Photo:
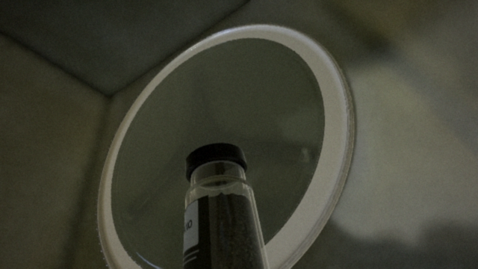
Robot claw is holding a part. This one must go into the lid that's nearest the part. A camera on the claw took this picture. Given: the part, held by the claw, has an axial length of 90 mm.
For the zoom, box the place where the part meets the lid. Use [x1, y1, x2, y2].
[140, 89, 320, 269]
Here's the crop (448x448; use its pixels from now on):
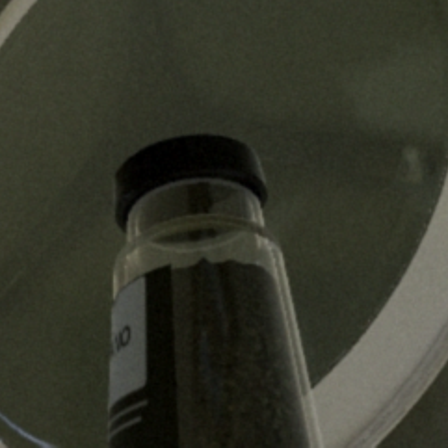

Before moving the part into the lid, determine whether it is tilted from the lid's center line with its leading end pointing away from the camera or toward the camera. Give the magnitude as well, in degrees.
6° away

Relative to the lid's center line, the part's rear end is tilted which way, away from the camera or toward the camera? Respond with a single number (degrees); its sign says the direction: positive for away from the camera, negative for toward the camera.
-6

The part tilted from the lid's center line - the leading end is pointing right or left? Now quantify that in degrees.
3° right

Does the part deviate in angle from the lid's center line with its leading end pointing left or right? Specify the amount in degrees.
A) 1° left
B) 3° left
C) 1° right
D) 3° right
D

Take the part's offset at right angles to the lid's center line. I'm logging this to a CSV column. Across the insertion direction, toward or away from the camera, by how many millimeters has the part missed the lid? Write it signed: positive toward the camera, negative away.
2.4

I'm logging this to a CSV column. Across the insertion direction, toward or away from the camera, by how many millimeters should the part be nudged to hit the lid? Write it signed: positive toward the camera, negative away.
-2.4

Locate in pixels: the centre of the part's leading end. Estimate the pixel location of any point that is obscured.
[195, 218]

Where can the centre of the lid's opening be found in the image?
[193, 210]

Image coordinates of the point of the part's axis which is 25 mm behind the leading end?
[203, 303]

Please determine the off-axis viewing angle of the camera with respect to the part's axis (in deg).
57

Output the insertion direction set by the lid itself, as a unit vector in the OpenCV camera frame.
[-0.20, -0.77, 0.60]

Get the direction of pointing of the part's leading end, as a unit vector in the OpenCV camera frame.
[-0.15, -0.71, 0.69]

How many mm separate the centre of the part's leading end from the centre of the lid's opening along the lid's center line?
3.9 mm

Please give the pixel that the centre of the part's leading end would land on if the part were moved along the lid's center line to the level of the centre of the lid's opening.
[193, 206]

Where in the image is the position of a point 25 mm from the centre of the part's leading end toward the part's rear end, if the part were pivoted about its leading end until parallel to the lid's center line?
[209, 306]
